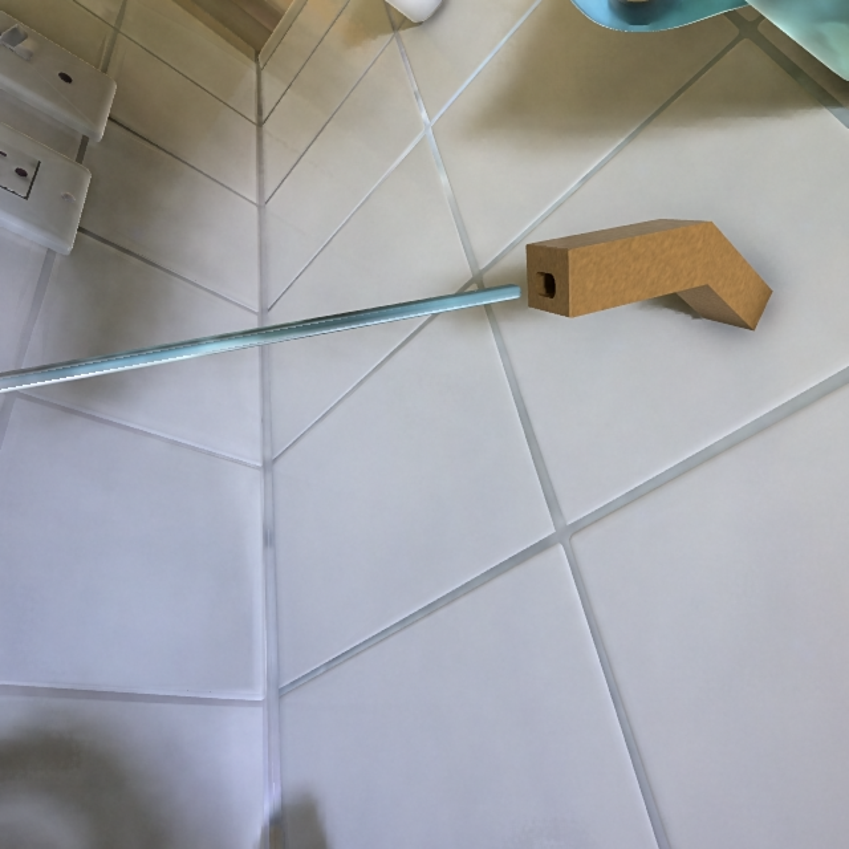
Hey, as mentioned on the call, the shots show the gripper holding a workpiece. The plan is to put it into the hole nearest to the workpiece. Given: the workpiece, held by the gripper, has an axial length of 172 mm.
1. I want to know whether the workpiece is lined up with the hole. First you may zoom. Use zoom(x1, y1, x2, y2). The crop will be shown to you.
zoom(380, 150, 590, 360)
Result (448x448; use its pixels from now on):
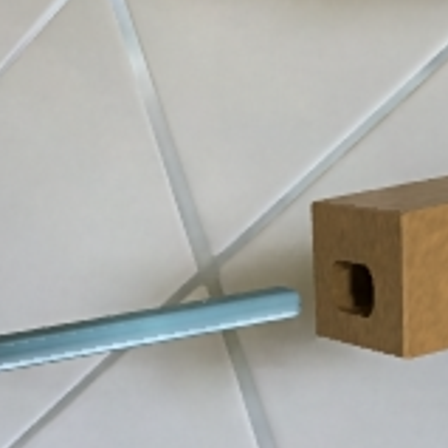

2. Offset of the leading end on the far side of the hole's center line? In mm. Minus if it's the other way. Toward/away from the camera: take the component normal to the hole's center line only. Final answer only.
0.0

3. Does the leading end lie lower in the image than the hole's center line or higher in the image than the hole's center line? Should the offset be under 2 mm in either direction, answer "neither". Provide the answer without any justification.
neither

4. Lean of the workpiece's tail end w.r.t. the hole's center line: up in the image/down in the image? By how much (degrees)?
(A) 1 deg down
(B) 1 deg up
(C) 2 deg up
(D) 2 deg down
C

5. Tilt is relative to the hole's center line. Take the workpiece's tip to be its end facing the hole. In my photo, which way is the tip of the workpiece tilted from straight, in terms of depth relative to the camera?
Toward the camera
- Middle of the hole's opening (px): [352, 288]
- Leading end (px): [288, 301]
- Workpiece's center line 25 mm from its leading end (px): [45, 345]
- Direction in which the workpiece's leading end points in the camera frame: [0.92, -0.22, 0.33]
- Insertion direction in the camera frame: [0.89, -0.26, 0.37]

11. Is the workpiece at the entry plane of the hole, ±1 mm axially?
No
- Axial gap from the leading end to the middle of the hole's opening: 7.5 mm
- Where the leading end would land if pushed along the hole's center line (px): [352, 287]
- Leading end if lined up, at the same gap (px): [288, 302]
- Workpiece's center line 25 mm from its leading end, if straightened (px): [52, 353]
